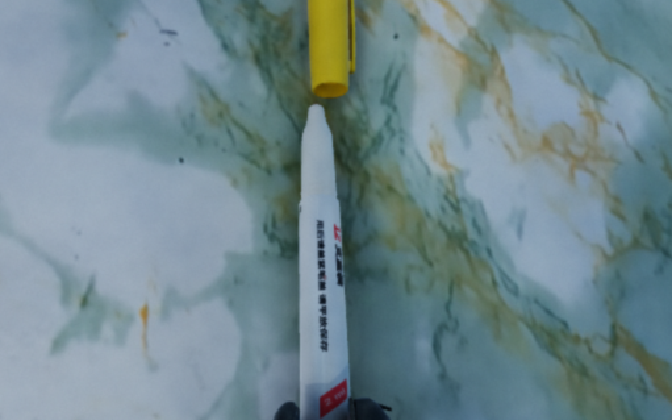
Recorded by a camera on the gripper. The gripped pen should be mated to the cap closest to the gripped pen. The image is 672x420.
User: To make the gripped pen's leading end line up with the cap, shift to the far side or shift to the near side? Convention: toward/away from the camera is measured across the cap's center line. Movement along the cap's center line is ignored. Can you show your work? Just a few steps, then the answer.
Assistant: Leading end at (315, 102), cap at (330, 90)
Gap along the axis ≈ 5.4 mm
Pushed straight in, it lands at (315, 84)
Its miss has a component of 6.4 px to the near side
Scale that way ≈ 1.68 px/mm
Offset = 6.4 / 1.68 = 3.8 mm
So: far side
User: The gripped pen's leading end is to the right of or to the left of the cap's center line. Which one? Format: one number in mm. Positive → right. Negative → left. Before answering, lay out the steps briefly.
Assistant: Leading end at (315, 102), cap at (330, 90)
Gap along the axis ≈ 5.4 mm
Pushed straight in, it lands at (315, 84)
Its miss has a component of 14.6 px left
Scale that way ≈ 3.49 px/mm
Offset = 14.6 / 3.49 = 4.2 mm
So: -4.2
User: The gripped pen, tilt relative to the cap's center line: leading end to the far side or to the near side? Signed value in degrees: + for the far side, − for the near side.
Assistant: 15
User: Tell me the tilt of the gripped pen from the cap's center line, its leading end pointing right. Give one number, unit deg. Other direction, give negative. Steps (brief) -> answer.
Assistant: Leading end at (315, 102)
50 mm back along its center line: (321, 268)
If it were straight, that would be at (319, 281)
The difference has a component of 2.5 px right
At about 4.11 px/mm, that's 2.5 / 4.11 = 0.6 mm
Its back end leans asin(0.6 / 50) = 1° that way, so its leading end points left
So: -1
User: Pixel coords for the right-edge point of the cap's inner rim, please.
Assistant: (346, 89)
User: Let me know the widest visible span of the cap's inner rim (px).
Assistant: 32
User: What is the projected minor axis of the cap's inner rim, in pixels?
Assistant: 15
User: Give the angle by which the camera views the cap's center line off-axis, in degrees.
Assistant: 63
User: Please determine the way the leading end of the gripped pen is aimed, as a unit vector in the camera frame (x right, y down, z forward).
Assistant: [-0.01, -0.87, 0.49]
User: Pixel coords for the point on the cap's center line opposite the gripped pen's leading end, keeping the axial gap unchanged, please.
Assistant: (330, 107)
